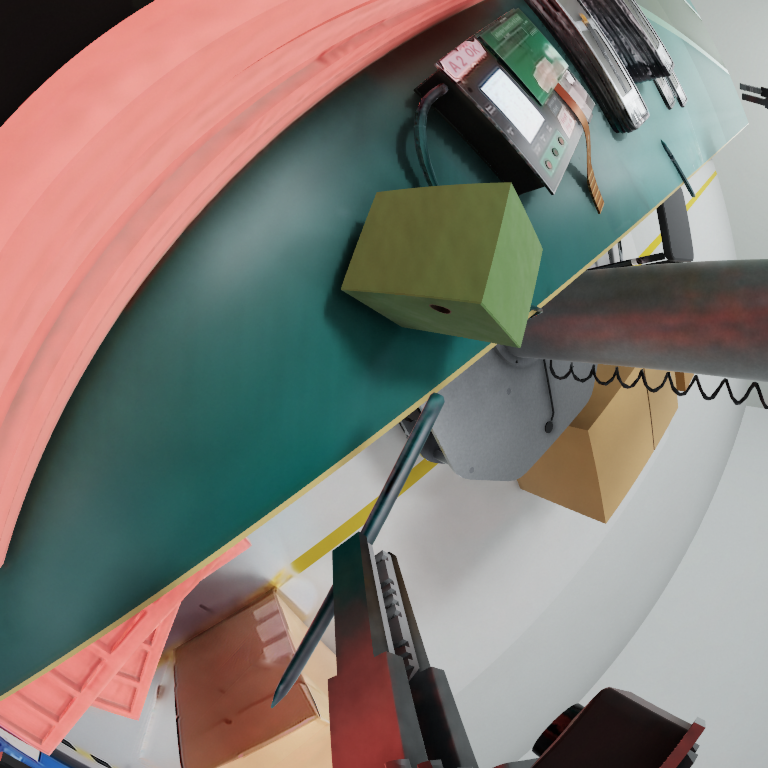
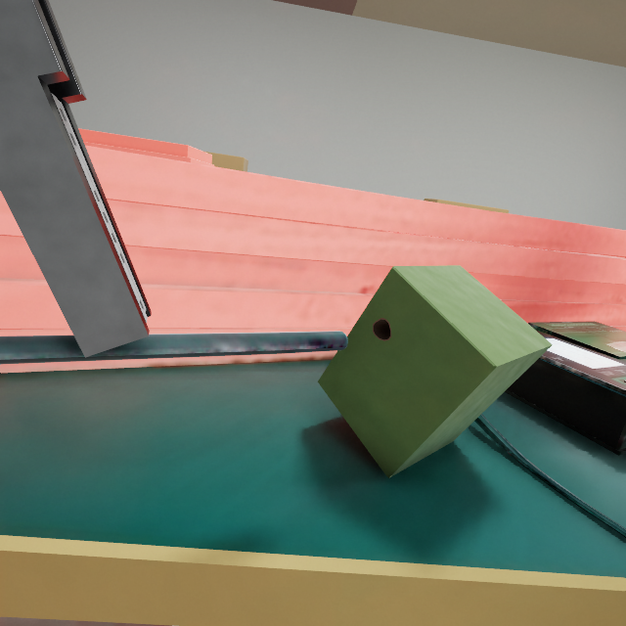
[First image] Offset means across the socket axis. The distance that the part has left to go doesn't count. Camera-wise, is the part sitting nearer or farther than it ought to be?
farther

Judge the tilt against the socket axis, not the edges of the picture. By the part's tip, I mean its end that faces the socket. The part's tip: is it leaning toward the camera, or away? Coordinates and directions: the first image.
away

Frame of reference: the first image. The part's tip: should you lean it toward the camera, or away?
toward

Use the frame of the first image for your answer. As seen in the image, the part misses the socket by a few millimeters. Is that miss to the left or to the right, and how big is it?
To the right, 8.1 mm

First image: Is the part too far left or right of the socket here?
right

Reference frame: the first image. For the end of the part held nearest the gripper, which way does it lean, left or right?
left
